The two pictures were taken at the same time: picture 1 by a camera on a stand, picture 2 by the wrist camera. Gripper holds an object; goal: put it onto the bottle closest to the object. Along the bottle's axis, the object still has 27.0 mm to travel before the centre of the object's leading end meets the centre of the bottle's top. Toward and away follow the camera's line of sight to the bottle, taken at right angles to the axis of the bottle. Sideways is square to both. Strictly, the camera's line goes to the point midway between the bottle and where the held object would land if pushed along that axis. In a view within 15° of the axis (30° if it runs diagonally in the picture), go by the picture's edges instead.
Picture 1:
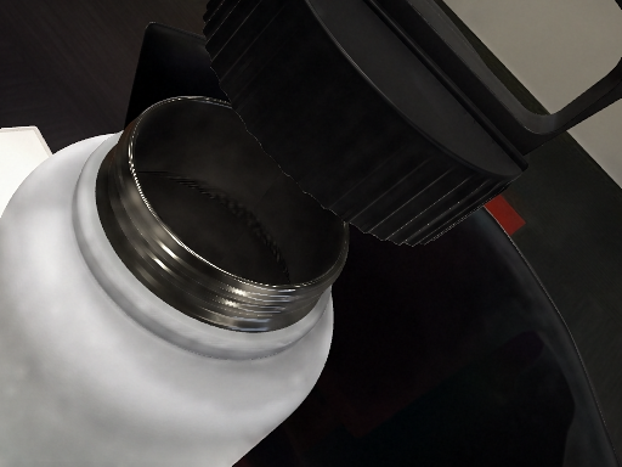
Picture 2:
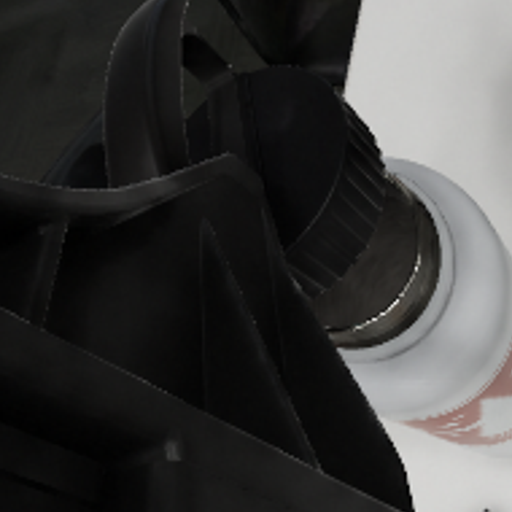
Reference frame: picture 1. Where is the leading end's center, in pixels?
(334, 112)
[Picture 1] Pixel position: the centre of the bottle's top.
(247, 185)
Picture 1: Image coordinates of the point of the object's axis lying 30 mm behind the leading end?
(439, 12)
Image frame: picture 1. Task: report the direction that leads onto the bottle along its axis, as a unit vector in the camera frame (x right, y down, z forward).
[-0.53, 0.59, 0.61]
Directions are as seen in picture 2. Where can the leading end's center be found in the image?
(282, 199)
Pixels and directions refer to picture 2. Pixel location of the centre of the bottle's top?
(332, 240)
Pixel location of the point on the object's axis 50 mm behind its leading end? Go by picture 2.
(176, 114)
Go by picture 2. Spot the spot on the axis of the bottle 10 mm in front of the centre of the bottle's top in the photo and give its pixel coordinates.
(320, 229)
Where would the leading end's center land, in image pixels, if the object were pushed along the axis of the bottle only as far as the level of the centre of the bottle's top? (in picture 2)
(318, 229)
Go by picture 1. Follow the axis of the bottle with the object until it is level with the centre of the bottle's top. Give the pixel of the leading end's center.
(272, 192)
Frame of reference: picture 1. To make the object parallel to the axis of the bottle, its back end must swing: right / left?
left
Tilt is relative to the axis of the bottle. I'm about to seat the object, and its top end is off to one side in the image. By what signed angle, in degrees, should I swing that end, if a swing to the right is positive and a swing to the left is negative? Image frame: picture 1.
-7°
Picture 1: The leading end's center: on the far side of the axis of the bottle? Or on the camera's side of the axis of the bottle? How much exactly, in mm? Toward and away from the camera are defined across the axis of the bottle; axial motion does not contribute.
far side, 3.7 mm
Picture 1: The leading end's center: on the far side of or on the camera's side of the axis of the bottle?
far side
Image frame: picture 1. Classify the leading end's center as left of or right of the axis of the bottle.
right
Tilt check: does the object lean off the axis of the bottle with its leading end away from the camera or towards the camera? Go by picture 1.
towards
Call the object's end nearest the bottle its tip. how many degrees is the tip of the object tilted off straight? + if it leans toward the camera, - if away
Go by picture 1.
+5°
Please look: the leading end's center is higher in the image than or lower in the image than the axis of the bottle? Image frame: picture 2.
higher
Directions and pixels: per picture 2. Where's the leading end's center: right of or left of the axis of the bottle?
left
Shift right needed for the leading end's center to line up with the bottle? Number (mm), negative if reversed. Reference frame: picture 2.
4.6
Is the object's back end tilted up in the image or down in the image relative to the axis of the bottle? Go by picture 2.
up
